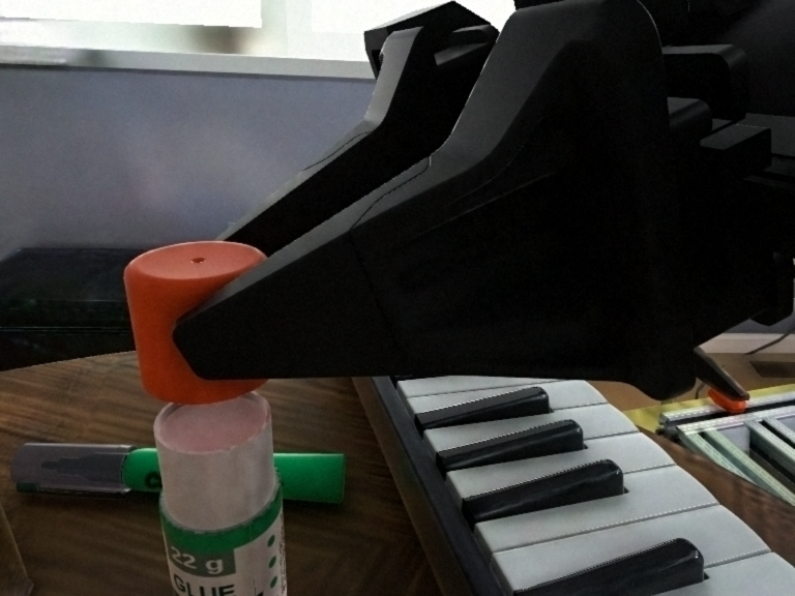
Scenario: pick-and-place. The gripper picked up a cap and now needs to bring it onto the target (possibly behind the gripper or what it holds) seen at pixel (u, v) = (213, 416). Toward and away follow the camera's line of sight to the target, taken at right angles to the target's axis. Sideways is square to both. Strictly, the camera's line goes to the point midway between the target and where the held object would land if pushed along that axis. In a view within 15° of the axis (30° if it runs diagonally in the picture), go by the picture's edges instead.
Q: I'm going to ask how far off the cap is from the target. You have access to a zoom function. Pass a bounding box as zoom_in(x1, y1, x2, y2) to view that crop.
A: zoom_in(110, 250, 410, 550)
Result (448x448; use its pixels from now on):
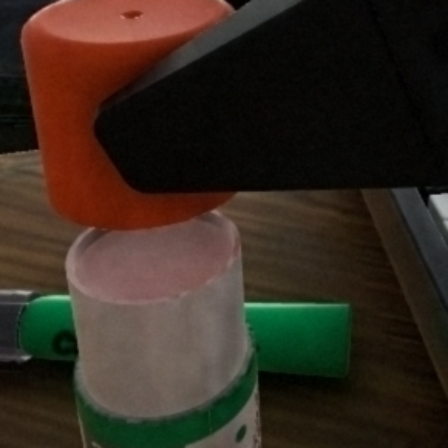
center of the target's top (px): [155, 248]
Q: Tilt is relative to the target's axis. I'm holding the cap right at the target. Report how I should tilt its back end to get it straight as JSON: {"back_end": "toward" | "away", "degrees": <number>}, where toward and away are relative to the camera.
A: {"back_end": "toward", "degrees": 2}
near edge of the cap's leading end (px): [158, 229]
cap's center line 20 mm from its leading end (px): [135, 38]
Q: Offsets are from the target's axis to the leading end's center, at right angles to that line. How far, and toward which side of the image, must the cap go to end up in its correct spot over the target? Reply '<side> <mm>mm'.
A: left 0.6mm
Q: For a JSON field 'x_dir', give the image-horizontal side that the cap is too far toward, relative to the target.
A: right
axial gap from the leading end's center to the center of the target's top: 10.3 mm
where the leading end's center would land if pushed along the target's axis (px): [159, 239]
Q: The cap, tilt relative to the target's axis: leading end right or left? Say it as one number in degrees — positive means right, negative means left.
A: 1
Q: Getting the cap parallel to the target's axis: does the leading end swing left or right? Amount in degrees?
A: left, 1°
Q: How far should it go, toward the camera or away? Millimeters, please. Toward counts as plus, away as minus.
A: +1.9 mm
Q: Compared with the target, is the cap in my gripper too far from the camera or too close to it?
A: It's too far from the camera.
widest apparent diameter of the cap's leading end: 204 px
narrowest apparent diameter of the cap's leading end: 94 px
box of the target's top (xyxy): [65, 202, 240, 304]
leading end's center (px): [152, 177]
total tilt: 2°
